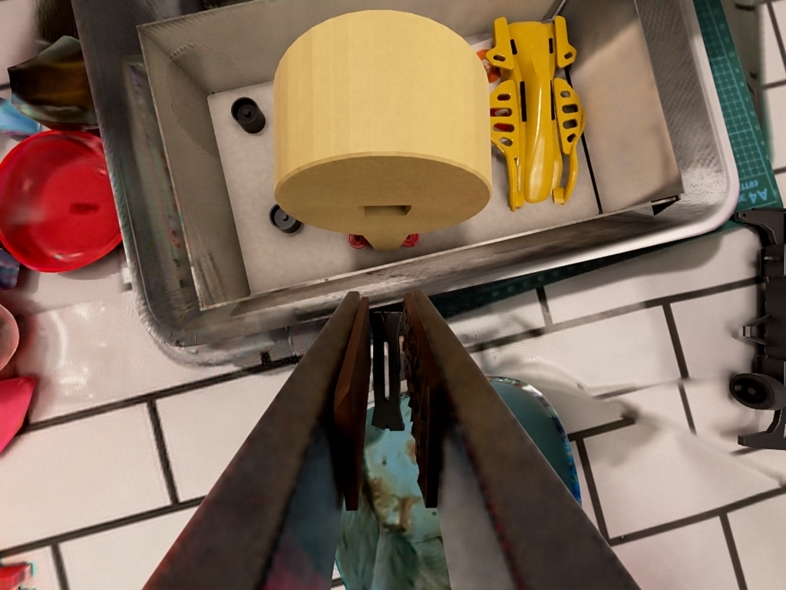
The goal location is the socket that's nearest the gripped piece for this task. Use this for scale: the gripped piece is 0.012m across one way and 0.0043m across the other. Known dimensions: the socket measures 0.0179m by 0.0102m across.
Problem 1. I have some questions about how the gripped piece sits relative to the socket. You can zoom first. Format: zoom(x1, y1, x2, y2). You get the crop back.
zoom(210, 180, 520, 490)
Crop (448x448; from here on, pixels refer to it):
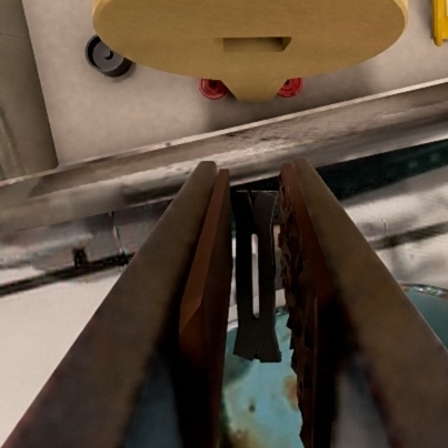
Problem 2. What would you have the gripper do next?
Roll the gripped piece 21.5° clockwise, as seen from its back end. Then guide it straight in.
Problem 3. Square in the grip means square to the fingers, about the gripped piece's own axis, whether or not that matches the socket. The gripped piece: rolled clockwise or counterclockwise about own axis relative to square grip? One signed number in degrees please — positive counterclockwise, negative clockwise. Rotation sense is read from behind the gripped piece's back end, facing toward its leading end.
22.0
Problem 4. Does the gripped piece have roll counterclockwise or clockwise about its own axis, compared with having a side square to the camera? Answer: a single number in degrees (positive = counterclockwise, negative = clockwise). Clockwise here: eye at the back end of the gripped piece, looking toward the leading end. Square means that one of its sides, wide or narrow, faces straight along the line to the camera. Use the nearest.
22.0
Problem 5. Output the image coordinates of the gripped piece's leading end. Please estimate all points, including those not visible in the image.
(256, 190)
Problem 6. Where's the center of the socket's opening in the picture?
(252, 45)
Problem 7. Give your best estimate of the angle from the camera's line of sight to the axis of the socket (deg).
70.7°
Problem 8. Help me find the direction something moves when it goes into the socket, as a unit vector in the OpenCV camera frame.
[-0.02, -1.00, 0.02]
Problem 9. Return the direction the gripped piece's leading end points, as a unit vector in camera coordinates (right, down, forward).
[-0.02, -1.00, 0.00]
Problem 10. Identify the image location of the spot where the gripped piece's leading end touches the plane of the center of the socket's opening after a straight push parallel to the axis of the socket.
(253, 45)
